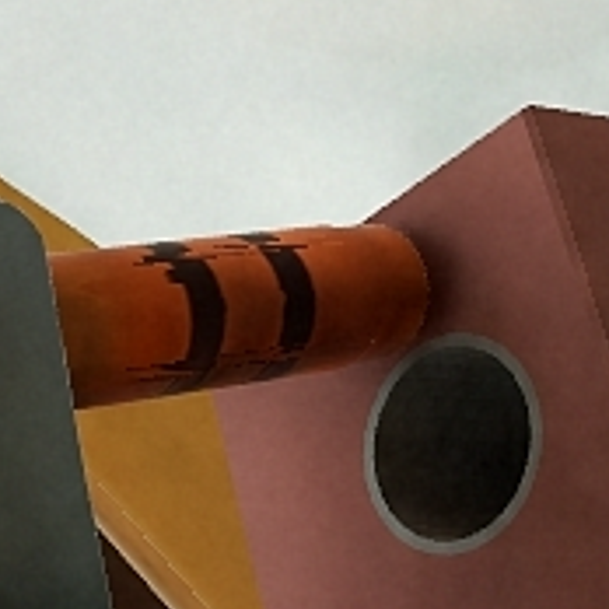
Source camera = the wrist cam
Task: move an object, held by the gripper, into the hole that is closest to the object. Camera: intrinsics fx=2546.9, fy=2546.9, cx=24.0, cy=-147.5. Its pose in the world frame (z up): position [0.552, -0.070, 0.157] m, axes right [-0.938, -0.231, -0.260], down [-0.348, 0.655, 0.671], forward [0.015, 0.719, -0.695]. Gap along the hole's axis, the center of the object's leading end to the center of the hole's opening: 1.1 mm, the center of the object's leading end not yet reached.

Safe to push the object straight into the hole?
Not yet. Tilt the object's tail end 9 degrees up in the image and 4 degrees away from the camera, pivoting on its leading end. Move the object 8.0 mm down in the image and 5.2 mm toward the camera. Then guide it straight in.

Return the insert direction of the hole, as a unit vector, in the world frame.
[-0.82, 0.31, -0.48]

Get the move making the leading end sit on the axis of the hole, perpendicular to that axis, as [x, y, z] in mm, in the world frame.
[-4.8, 0.1, 8.3]
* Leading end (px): (376, 291)
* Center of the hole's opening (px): (449, 443)
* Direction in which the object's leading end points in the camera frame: [0.78, 0.01, 0.62]
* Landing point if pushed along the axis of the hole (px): (391, 292)
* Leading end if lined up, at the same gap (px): (434, 442)
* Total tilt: 10 degrees
